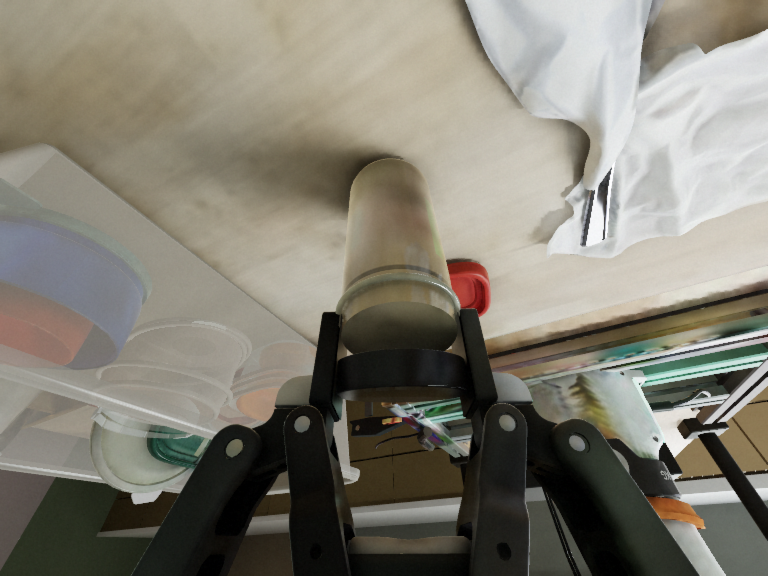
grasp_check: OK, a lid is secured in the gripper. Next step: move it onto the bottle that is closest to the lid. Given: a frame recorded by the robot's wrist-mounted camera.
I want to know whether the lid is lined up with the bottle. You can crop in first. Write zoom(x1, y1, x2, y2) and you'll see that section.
zoom(290, 230, 530, 470)
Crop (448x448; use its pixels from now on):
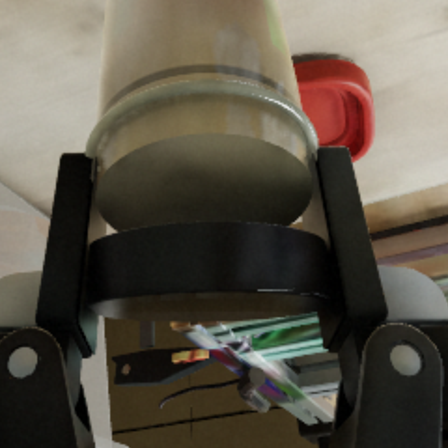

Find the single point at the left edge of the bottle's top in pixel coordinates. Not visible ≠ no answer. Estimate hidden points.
(96,207)

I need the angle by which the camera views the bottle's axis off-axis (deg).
58

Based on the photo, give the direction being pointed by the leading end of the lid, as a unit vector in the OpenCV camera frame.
[-0.01, -0.90, 0.44]

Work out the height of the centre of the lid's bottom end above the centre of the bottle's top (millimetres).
7.4

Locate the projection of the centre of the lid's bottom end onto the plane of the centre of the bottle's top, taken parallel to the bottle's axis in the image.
(203,220)

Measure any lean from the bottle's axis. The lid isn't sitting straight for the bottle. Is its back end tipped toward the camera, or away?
Away

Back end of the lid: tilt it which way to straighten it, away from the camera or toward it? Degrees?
Toward the camera, 15°

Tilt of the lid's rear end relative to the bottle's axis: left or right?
Left

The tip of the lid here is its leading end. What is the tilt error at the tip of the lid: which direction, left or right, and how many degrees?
Right, 2°

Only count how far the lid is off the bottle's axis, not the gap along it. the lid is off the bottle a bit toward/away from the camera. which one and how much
away, 8.1 mm

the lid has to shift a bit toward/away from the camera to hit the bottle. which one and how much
toward, 8.1 mm
